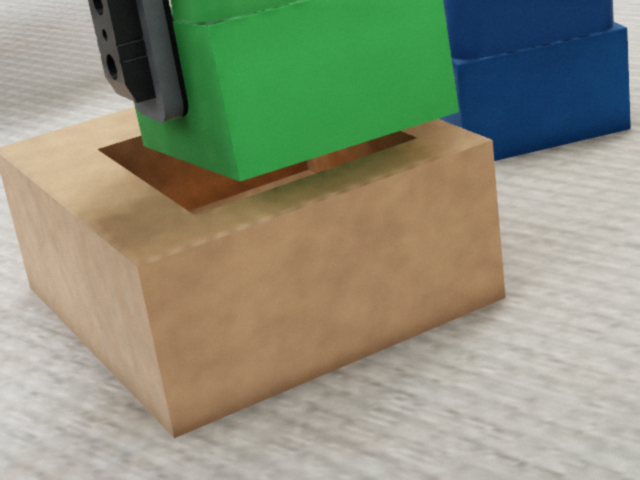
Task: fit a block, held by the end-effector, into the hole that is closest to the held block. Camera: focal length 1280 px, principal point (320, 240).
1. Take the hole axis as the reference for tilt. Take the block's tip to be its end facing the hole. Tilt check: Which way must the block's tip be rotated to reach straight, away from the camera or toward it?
The tip must be rotated 7° away from the camera.
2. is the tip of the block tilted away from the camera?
no
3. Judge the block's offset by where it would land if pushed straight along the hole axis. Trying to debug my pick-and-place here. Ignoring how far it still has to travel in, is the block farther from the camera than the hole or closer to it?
Closer
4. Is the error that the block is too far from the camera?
No
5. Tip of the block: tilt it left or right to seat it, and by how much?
Left by 2°
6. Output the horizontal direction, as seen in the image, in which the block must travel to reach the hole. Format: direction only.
left
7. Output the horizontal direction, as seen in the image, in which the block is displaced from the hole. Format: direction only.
right
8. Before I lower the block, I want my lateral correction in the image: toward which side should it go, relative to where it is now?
The left.
